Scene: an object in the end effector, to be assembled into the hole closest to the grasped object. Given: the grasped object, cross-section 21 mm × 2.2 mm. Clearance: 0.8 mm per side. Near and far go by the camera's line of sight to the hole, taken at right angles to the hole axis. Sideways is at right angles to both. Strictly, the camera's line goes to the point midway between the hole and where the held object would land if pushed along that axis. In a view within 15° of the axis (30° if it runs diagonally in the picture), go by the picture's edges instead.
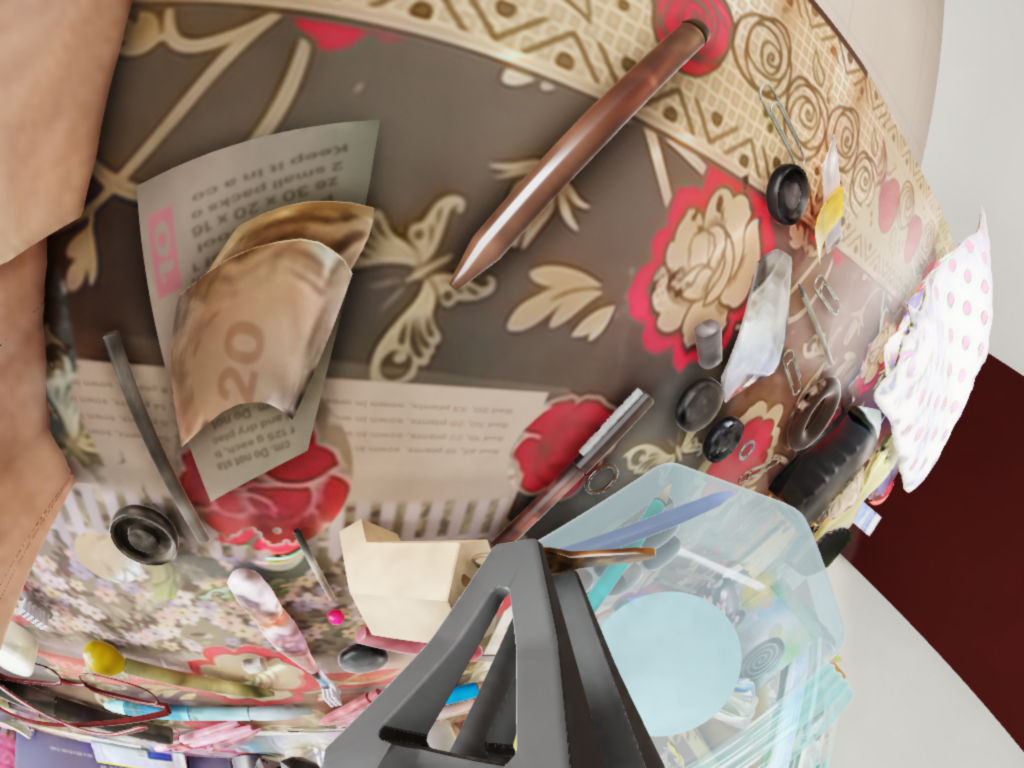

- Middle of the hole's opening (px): [478, 591]
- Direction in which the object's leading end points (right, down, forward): [-0.92, 0.18, 0.35]
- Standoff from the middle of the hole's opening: 0.3 mm
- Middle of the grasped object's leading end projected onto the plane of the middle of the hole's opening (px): [473, 563]
